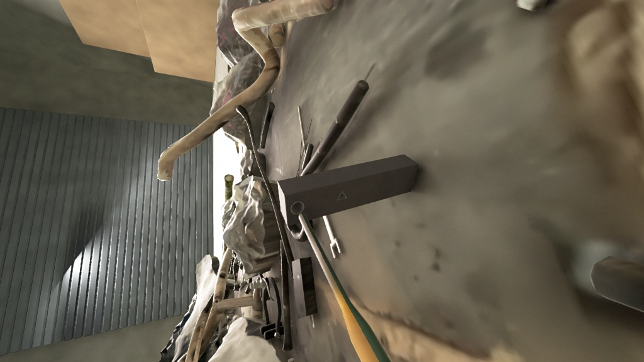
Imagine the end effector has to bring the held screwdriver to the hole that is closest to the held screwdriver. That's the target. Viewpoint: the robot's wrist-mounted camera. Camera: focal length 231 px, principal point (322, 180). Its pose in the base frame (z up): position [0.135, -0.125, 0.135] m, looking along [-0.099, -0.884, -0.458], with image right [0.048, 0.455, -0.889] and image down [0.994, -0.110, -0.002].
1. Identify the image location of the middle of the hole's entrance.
(297, 208)
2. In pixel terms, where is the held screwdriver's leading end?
(301, 215)
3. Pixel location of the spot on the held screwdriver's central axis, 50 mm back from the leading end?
(343, 295)
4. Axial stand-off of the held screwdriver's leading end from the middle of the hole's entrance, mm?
12.0 mm
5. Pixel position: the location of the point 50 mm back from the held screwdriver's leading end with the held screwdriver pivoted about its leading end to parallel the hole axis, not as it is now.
(343, 295)
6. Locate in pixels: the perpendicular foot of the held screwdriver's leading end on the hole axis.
(304, 220)
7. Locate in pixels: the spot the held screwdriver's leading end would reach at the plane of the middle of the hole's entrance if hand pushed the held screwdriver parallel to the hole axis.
(295, 203)
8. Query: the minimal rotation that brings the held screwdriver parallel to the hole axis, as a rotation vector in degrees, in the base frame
[0, 0, 0]
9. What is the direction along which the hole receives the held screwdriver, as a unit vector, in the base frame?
[-0.61, -0.80, 0.00]
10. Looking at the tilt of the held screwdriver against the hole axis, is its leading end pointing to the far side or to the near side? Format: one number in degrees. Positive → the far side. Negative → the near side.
0
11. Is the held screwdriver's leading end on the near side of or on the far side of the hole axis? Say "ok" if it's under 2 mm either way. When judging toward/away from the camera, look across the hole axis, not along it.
near side
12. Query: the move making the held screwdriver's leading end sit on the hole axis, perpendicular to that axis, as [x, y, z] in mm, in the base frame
[3.0, -2.3, -2.2]
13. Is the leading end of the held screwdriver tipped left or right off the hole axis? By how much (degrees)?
0°
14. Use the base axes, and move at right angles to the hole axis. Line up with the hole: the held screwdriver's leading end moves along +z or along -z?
-z
